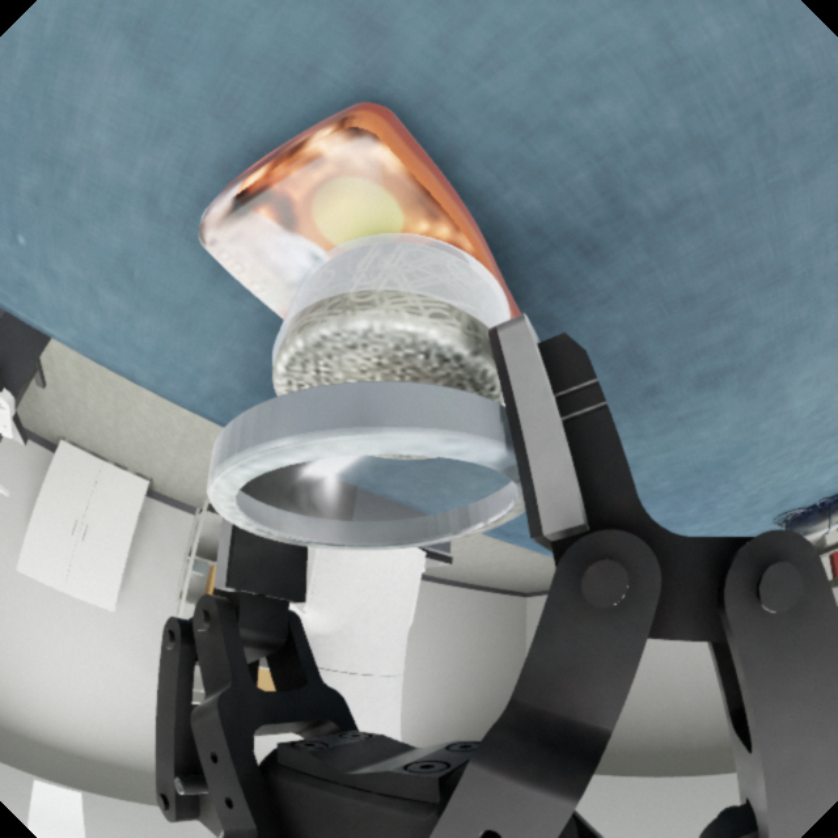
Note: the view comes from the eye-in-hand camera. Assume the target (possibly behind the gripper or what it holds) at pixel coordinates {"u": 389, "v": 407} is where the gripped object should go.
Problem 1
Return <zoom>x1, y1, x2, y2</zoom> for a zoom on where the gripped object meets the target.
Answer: <zoom>150, 150, 590, 590</zoom>
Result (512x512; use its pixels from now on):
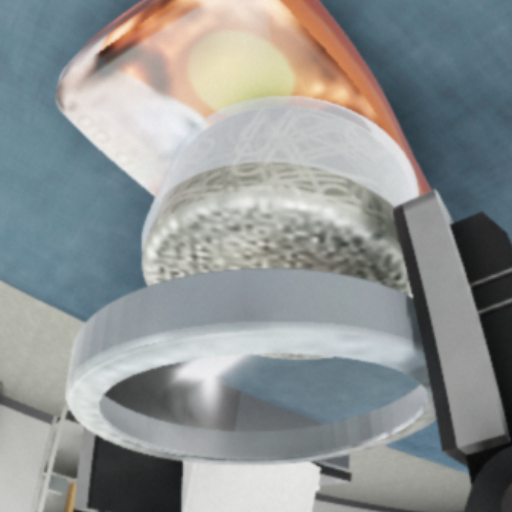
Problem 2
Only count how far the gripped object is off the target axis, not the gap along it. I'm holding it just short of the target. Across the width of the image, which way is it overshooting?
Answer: To the left.
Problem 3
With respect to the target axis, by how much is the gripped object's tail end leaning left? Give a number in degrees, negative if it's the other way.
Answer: -9
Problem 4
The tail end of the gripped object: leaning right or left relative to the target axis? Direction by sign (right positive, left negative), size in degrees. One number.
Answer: 9
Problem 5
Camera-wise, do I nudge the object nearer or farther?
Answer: farther
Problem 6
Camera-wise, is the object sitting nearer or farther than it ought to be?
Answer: nearer
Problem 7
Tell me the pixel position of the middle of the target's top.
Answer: [277, 299]
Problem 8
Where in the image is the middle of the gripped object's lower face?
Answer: [261, 380]
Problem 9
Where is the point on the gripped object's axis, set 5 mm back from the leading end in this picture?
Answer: [263, 408]
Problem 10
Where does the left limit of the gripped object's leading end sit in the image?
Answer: [81, 378]
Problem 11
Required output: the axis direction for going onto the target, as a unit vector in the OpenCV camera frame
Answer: [0.07, -0.84, 0.54]
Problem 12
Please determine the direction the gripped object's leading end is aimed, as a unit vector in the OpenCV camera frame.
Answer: [-0.08, -0.85, 0.52]
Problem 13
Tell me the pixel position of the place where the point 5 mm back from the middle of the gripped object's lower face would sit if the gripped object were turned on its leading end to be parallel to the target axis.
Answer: [258, 408]
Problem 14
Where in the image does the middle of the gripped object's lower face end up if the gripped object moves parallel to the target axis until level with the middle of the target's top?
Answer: [275, 284]
